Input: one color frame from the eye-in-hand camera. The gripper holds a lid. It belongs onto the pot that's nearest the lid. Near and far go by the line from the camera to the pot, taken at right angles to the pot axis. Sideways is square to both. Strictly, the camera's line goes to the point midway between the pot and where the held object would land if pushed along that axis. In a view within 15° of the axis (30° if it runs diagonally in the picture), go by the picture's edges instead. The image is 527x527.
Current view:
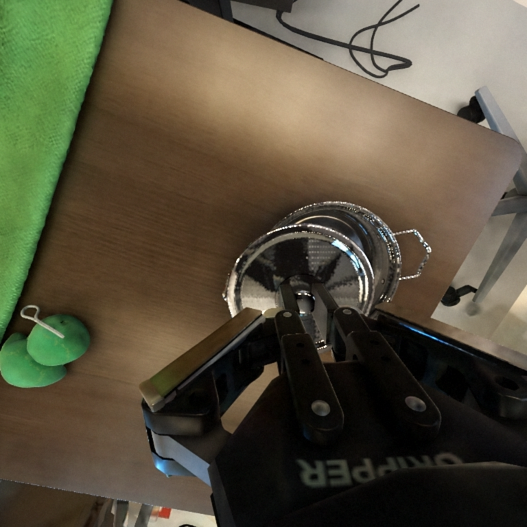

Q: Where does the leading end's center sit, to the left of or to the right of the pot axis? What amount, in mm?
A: 21.7 mm left

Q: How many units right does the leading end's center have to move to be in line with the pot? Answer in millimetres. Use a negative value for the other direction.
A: 21.7

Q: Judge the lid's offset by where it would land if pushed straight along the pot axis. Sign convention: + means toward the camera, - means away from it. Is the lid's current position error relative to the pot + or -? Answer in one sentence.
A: The error is -.

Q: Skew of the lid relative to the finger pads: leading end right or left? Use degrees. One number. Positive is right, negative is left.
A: 2

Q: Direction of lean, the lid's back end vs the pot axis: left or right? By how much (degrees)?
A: 1° left

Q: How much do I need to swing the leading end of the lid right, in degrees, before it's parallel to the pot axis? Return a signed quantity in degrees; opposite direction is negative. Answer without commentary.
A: -1

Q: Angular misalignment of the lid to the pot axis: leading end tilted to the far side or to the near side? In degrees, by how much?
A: 1° to the near side

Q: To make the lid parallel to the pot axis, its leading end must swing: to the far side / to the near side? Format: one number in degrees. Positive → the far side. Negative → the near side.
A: 1

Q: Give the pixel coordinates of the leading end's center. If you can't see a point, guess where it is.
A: [300, 295]

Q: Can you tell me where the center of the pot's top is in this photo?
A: [327, 277]

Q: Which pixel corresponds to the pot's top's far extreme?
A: [355, 333]

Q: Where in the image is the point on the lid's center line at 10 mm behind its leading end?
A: [302, 302]

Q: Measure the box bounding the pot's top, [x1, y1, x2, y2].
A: [252, 201, 401, 340]

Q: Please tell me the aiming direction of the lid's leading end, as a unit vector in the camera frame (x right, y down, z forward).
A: [-0.01, -0.33, 0.94]

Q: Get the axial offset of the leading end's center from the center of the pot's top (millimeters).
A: 1.8

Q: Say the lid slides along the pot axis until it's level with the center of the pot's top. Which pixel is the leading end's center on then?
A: [299, 294]
